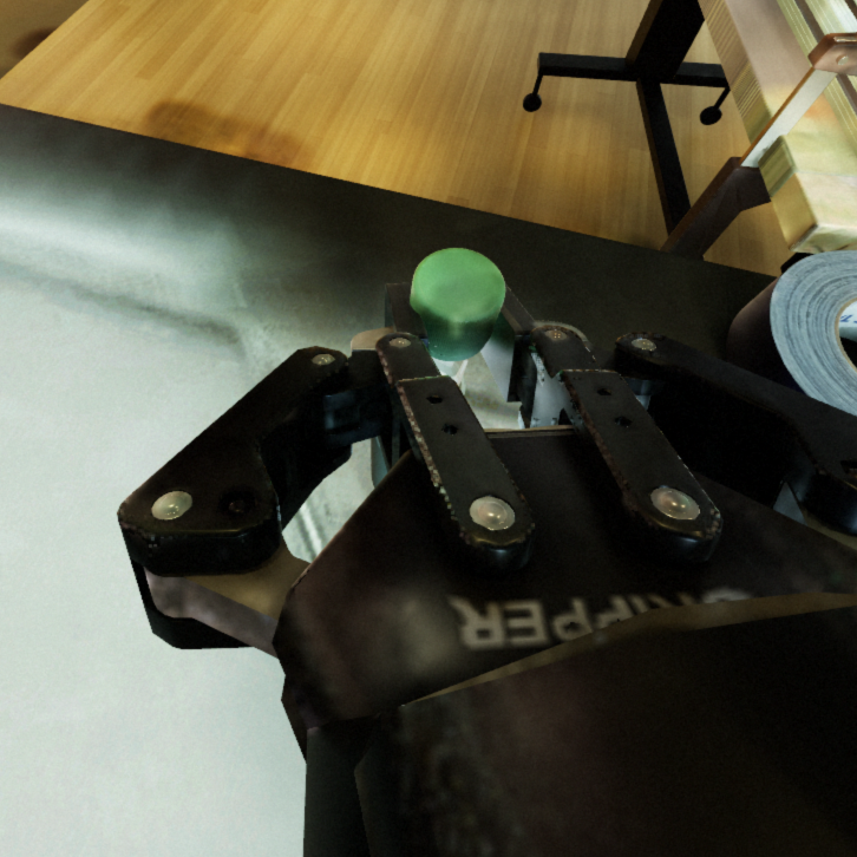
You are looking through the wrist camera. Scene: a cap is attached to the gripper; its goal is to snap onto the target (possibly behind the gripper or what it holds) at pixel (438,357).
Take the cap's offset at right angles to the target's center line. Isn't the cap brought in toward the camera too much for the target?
Yes
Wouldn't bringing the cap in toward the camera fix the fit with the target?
No
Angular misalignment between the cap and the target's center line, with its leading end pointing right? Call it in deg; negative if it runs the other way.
0
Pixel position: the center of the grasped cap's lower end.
(448, 325)
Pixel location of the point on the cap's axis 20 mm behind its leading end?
(458, 287)
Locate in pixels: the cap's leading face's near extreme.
(439, 360)
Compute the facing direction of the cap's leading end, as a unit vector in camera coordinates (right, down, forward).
[0.00, 0.52, 0.85]
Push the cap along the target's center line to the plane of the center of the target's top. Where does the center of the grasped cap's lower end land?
(437, 368)
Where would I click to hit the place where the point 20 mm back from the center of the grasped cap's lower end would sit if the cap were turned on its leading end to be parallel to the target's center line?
(457, 288)
